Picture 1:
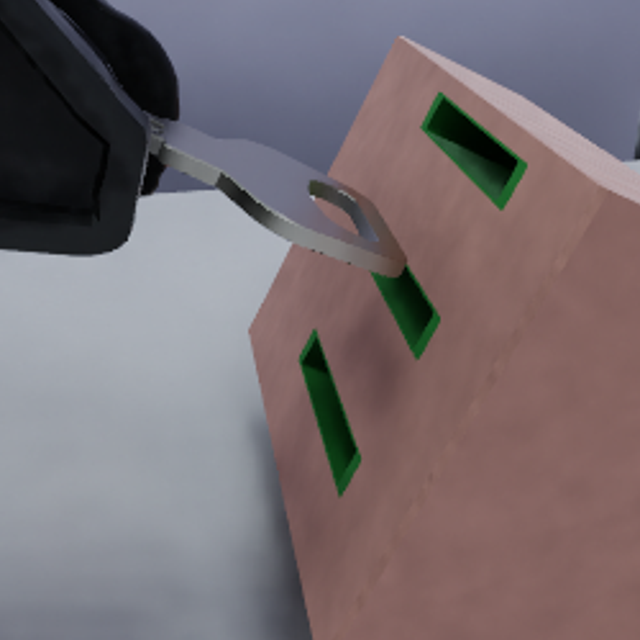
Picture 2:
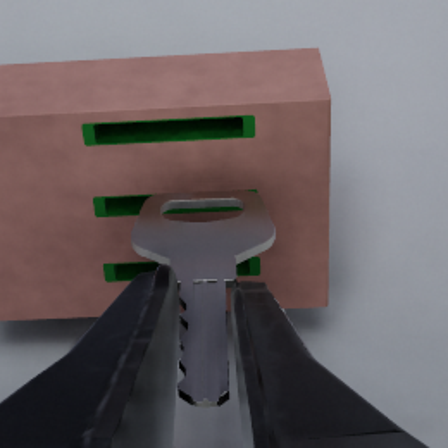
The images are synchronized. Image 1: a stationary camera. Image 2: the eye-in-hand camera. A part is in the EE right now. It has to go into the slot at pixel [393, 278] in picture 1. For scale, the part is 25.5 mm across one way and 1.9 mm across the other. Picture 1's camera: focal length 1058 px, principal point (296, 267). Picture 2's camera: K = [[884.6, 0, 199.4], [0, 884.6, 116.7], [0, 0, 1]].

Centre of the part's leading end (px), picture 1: (387, 237)
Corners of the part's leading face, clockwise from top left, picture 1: (371, 198), (414, 267), (405, 284), (364, 212)
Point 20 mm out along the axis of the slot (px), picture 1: (230, 208)
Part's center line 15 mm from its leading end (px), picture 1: (257, 180)
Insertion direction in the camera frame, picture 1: [0.89, 0.37, 0.27]
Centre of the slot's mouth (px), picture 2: (175, 203)
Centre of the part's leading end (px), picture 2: (202, 195)
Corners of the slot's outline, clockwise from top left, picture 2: (103, 197), (246, 191), (247, 208), (106, 215)
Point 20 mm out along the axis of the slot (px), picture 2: (172, 270)
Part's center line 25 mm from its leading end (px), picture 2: (202, 283)
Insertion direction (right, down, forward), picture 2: [0.01, -0.51, 0.86]
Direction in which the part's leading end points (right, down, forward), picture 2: [0.00, -0.50, 0.86]
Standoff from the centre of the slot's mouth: 5.0 mm
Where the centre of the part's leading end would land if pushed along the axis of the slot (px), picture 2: (202, 180)
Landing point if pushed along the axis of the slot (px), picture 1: (428, 255)
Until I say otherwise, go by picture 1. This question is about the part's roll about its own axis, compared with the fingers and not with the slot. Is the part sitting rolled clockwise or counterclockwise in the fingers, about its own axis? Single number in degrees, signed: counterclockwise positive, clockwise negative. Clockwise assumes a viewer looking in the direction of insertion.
0
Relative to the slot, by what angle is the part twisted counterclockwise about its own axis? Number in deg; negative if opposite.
-1
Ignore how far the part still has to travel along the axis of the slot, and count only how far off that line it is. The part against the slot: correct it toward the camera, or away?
away
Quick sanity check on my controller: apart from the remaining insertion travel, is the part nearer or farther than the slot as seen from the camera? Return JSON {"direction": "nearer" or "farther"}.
{"direction": "nearer"}
